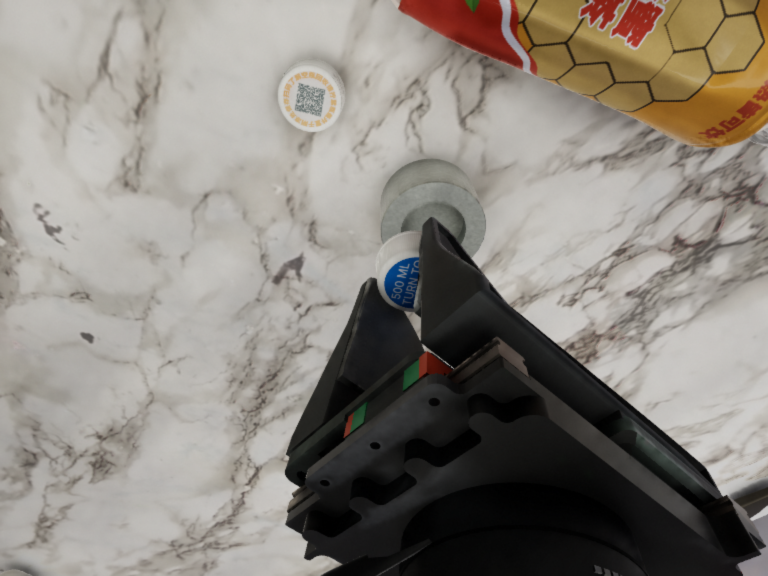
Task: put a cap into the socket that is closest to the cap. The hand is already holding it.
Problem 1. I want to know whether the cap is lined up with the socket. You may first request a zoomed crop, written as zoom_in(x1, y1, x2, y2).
zoom_in(320, 120, 540, 340)
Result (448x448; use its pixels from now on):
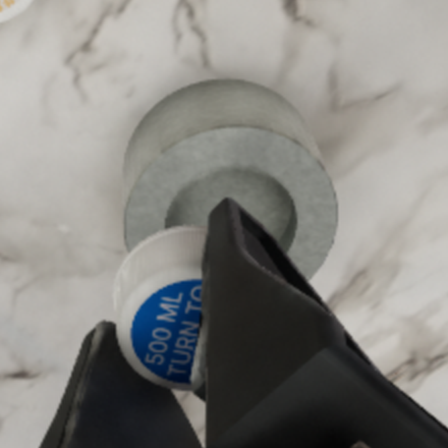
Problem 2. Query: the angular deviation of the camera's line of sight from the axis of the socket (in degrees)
29°
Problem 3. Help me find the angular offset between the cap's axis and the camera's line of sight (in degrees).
33°
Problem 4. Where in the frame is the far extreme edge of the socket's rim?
[239, 282]
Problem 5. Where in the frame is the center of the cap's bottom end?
[189, 291]
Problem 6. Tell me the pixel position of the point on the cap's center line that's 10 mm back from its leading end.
[192, 319]
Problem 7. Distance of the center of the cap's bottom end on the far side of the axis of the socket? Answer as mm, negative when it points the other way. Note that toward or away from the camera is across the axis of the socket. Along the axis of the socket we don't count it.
-9.2
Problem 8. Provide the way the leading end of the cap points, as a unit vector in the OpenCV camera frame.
[-0.01, -0.58, 0.81]
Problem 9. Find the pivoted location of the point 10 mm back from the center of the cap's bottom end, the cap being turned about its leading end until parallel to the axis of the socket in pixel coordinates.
[192, 318]
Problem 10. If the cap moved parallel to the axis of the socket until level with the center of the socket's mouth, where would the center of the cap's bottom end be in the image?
[178, 201]
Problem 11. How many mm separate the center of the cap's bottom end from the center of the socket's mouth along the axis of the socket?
40.8 mm
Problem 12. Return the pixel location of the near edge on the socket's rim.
[221, 167]
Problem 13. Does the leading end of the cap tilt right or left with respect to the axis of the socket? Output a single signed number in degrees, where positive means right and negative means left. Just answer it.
0
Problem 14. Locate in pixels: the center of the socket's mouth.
[230, 227]
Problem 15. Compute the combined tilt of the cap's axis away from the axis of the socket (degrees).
1°
